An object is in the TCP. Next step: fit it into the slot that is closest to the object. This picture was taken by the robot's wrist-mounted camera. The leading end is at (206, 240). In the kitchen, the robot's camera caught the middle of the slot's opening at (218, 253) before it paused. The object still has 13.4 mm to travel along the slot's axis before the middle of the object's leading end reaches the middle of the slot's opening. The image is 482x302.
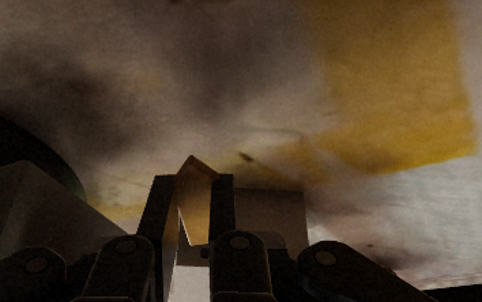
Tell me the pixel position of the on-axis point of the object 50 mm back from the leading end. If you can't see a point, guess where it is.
(196, 192)
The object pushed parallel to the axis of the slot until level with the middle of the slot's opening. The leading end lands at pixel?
(204, 254)
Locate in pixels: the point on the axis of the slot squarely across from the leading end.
(221, 240)
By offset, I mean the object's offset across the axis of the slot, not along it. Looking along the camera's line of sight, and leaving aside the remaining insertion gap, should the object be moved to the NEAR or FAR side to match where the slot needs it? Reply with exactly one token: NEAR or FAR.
FAR
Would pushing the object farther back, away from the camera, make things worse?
No
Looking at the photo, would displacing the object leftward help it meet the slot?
No
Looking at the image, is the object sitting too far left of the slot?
Yes
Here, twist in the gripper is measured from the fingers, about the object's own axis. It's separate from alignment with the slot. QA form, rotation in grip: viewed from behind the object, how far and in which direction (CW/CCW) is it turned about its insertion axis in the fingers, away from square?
6° CCW
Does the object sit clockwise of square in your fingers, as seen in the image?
No
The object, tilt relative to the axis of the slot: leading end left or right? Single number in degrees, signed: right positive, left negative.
6
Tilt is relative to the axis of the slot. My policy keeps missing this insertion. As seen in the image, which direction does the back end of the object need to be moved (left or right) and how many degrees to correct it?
Right, 6 degrees
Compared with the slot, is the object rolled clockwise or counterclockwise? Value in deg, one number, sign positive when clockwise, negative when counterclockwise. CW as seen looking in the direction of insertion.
-7
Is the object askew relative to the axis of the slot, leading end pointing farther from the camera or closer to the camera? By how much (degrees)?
Farther, 8°
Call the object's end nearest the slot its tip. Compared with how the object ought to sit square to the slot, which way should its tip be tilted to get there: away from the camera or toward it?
Toward it
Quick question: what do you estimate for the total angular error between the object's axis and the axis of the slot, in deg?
10°
